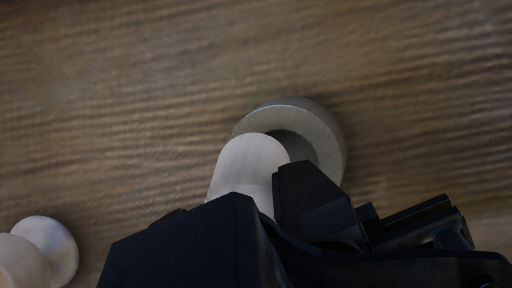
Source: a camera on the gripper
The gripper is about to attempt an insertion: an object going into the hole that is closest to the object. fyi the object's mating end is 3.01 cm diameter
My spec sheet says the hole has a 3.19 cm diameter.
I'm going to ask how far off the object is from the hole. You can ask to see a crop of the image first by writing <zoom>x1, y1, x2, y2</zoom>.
<zoom>160, 50, 340, 230</zoom>
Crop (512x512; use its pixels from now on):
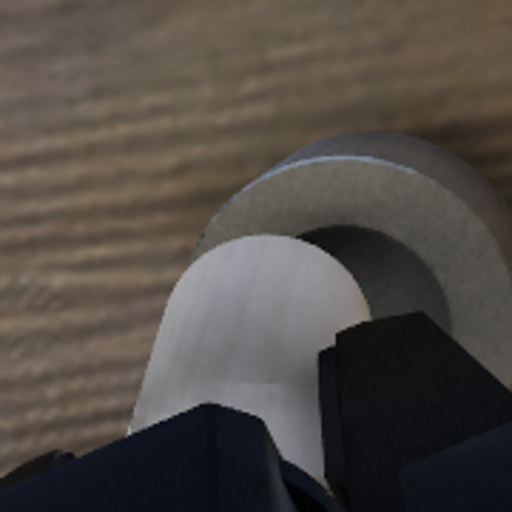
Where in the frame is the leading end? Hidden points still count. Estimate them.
(267, 338)
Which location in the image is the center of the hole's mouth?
(346, 329)
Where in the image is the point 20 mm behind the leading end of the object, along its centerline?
(264, 379)
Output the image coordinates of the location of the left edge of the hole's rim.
(243, 323)
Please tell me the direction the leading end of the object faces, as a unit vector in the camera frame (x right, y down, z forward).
[0.01, -0.23, 0.97]
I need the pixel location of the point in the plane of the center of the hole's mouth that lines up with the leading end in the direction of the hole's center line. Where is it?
(290, 310)
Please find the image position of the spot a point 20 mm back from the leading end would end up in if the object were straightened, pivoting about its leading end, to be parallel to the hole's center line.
(235, 375)
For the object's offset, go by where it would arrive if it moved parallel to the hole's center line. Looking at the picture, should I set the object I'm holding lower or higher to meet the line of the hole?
lower
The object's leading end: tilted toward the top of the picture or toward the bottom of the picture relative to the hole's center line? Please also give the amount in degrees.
up, 1°
